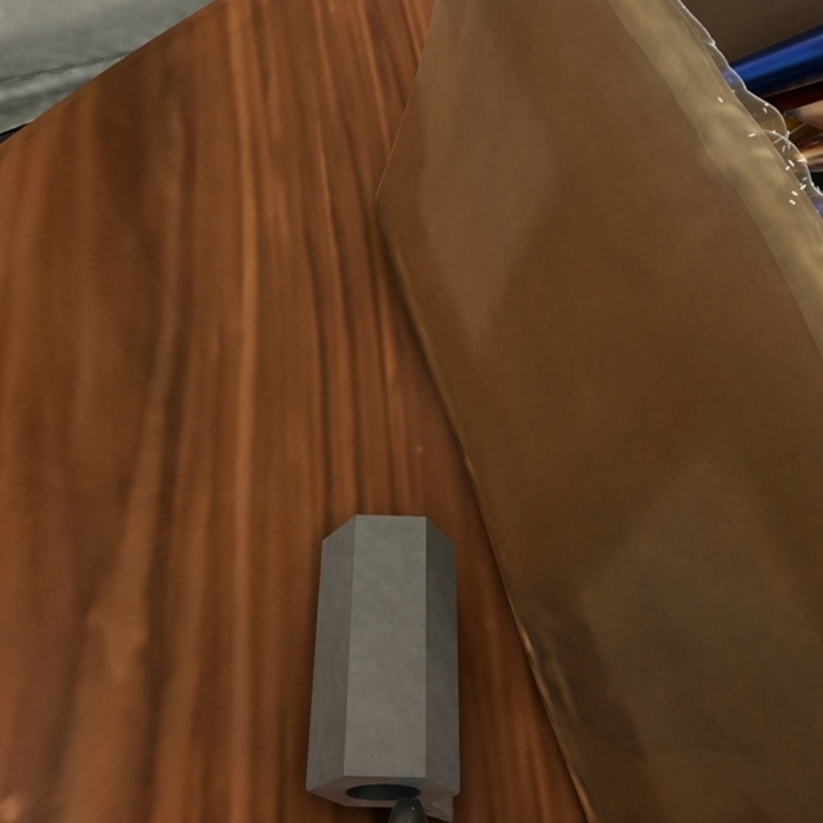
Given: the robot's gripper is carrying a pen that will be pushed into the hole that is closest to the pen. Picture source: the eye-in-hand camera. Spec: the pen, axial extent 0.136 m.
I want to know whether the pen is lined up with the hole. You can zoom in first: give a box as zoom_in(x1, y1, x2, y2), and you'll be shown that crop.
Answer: zoom_in(300, 623, 500, 823)
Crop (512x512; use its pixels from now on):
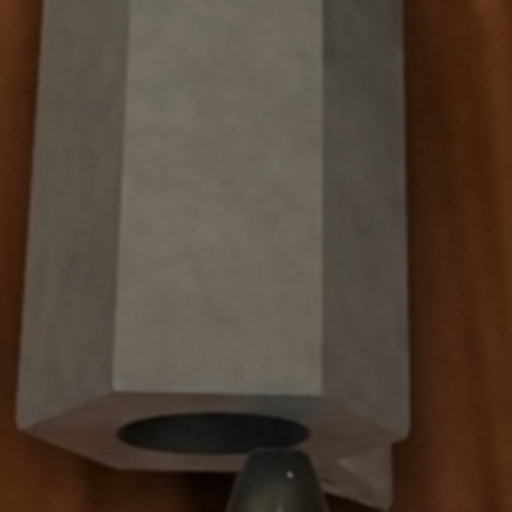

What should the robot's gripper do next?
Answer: Swing the pen's tail end 13.7 deg toward the viewer, pivoting on its leading end. Move the pen 4 mm to the left and 2 mm away from the viewer. Then push it straight in.
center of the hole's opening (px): (213, 434)
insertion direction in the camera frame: [0.01, -0.83, 0.56]
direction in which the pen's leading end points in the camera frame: [0.01, -0.94, 0.35]
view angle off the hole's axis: 77.6 deg
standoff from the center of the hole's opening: 1 mm
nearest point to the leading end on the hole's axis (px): (212, 454)
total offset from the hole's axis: 4 mm
